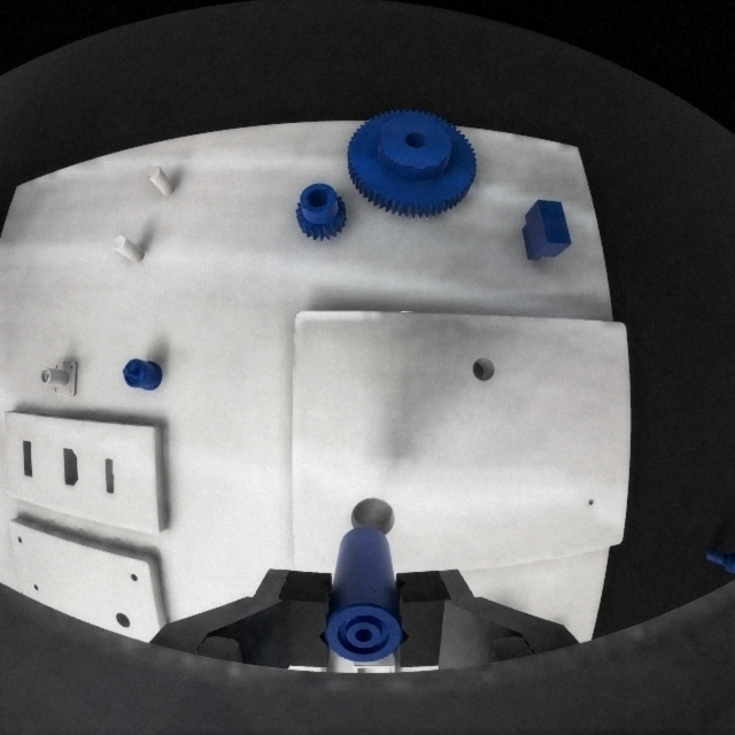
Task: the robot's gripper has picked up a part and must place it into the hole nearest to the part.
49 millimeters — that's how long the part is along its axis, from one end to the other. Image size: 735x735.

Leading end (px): (364, 548)
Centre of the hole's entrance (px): (373, 518)
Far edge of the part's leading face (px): (365, 570)
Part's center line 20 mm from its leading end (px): (364, 575)
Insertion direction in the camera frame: [-0.01, 0.11, 0.99]
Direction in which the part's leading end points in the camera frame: [0.00, 0.09, 1.00]
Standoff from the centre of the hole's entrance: 26.4 mm
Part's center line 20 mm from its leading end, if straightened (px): (364, 574)
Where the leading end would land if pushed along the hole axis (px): (364, 524)
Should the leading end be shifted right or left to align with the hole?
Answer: Right
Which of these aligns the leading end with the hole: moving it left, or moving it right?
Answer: Right
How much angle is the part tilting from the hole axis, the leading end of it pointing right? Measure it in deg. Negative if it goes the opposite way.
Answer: 0
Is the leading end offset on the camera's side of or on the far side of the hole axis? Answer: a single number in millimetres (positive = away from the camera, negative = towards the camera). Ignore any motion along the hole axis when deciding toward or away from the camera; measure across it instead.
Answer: 2.5
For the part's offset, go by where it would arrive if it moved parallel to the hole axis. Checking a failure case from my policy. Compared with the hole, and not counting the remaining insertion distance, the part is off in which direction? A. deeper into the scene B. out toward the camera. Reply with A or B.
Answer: A
